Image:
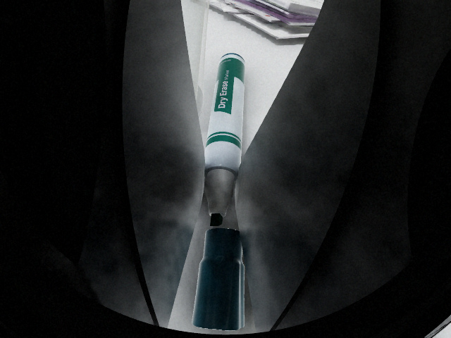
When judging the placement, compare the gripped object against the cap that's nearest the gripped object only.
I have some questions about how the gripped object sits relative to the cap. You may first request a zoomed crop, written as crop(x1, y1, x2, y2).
crop(160, 140, 260, 240)
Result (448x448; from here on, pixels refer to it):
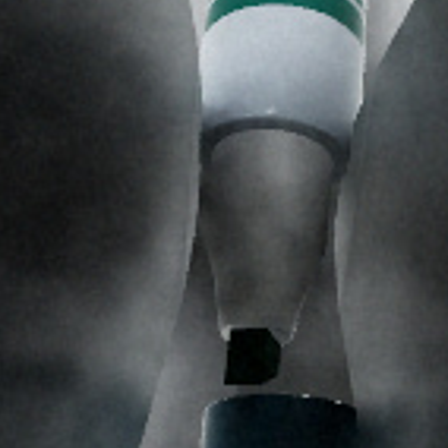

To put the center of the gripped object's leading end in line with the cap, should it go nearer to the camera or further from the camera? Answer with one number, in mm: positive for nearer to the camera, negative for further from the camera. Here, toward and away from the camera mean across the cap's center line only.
0

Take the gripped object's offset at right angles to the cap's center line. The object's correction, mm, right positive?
3 mm

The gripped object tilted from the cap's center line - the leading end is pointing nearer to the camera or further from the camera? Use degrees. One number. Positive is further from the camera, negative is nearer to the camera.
0

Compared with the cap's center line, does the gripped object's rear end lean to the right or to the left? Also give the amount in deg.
1 degree right

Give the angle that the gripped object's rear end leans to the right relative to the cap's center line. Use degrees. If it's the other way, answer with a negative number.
1
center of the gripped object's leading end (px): (248, 389)
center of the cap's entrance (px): (287, 416)
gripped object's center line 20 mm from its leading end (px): (267, 186)
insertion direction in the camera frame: [-0.06, 0.84, -0.54]
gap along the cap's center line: 2 mm
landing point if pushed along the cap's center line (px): (246, 414)
